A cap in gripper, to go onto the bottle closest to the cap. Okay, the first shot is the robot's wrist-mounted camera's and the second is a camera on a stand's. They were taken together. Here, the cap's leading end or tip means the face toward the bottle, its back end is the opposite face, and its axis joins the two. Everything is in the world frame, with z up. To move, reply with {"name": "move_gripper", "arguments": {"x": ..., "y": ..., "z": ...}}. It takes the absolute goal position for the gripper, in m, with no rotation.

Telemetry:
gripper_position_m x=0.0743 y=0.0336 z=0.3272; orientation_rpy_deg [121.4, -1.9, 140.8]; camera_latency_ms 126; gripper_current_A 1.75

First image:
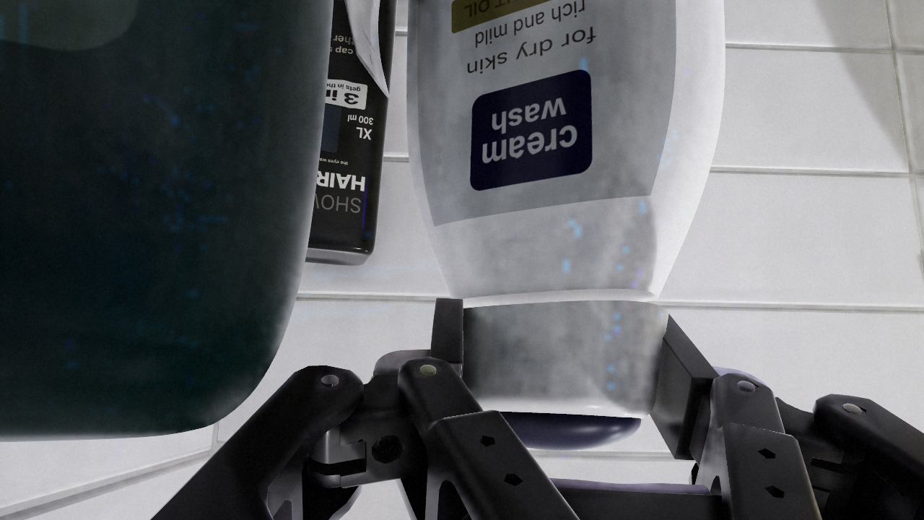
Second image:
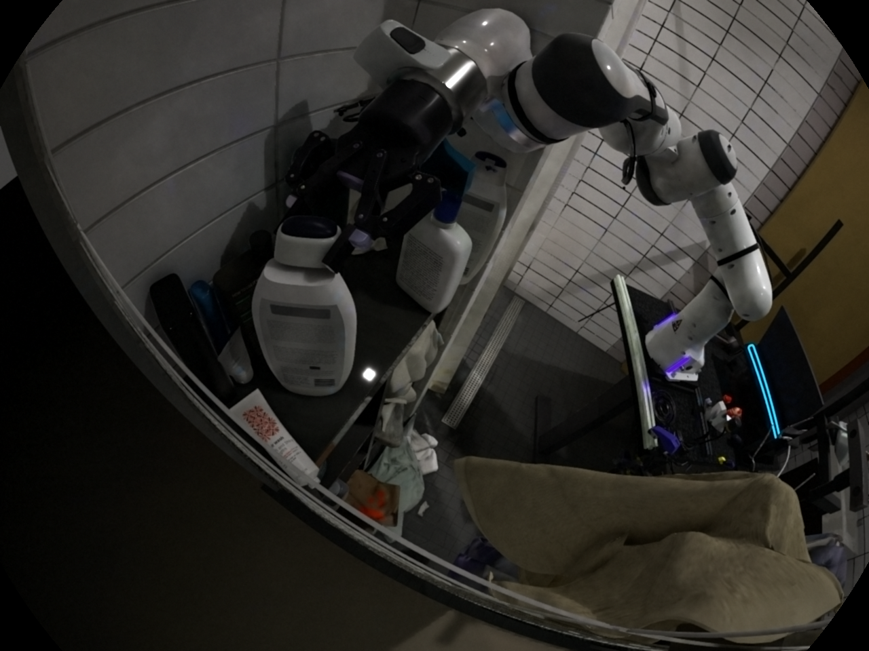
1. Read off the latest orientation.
[121.4, -1.9, 140.8]
